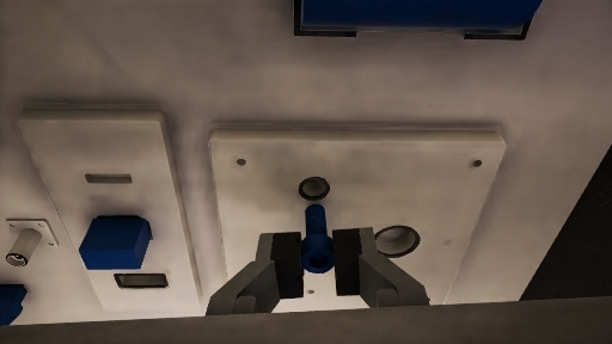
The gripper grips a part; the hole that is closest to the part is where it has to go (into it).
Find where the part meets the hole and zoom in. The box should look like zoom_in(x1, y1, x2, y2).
zoom_in(220, 150, 350, 280)
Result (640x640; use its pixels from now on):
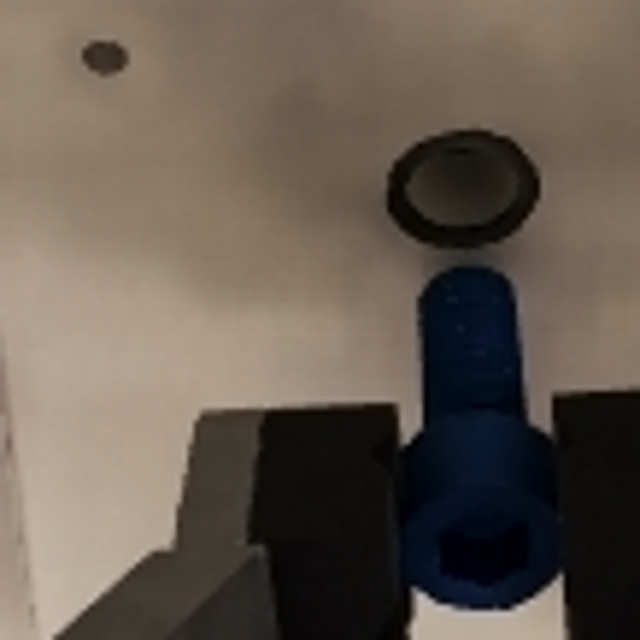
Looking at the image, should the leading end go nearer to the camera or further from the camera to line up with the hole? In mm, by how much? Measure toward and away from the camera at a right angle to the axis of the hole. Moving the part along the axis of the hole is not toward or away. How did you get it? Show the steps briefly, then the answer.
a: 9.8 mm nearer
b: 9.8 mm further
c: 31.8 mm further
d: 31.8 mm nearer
Leading end at (467, 303), hole at (463, 191)
Gap along the axis ≈ 2.8 mm
Pushed straight in, it lands at (466, 279)
Its miss has a component of 87.7 px further from the camera
Scale that way ≈ 8.94 px/mm
Offset = 87.7 / 8.94 = 9.8 mm
=> a
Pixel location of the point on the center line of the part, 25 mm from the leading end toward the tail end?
(481, 519)
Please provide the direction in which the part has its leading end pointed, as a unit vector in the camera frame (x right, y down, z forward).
[-0.02, -0.55, 0.83]
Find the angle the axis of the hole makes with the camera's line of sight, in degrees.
42 degrees
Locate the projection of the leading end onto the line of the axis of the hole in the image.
(464, 215)
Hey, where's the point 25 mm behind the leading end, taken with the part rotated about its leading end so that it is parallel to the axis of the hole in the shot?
(483, 546)
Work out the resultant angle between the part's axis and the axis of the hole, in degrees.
6 degrees
